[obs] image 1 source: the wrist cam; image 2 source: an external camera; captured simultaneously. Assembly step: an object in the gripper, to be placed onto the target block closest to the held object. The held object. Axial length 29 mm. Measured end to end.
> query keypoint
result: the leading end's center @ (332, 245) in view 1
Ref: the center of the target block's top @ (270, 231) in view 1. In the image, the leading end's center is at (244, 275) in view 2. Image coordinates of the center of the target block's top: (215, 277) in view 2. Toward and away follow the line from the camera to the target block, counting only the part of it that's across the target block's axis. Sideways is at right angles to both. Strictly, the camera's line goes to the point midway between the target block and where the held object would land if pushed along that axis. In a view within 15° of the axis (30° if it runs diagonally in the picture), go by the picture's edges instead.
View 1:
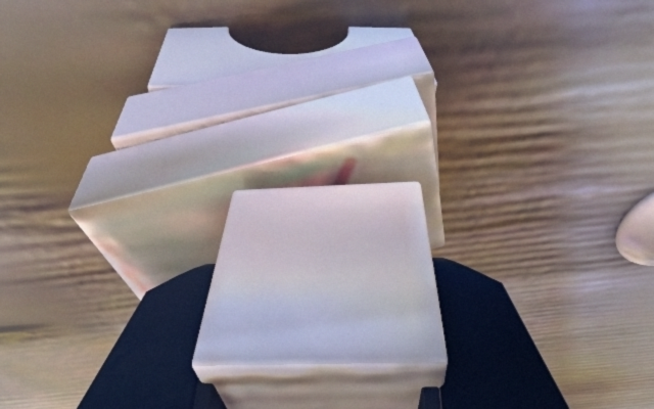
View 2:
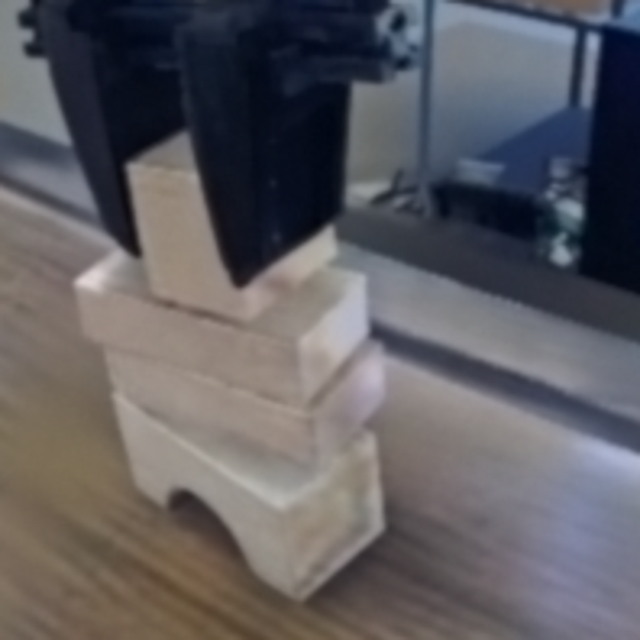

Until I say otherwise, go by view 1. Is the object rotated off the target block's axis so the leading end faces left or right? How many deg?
Right, 6.5 deg
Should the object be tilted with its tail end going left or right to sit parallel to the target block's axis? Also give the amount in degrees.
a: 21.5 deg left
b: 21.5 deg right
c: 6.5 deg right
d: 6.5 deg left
c
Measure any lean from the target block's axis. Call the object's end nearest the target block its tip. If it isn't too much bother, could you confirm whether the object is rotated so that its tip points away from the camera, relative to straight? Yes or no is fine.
No
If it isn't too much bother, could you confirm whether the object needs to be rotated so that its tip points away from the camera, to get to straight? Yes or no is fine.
Yes
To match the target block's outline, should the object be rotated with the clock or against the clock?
against
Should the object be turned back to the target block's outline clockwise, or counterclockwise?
counterclockwise
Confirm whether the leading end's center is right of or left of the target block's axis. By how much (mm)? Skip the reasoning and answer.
Right, 10.4 mm
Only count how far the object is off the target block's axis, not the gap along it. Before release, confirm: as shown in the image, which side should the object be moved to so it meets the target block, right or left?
Left
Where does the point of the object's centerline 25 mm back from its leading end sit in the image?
(327, 387)
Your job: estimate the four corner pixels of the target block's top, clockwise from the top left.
(63, 211), (432, 120), (447, 248), (148, 313)
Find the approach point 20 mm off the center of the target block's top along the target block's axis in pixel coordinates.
(269, 329)
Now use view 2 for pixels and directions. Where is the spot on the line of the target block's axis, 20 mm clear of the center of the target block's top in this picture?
(205, 191)
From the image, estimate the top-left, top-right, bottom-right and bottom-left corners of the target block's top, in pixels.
(72, 282), (152, 222), (366, 274), (296, 345)
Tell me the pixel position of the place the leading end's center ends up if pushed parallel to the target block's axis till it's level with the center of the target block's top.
(246, 293)
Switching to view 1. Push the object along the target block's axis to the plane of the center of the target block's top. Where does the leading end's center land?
(330, 228)
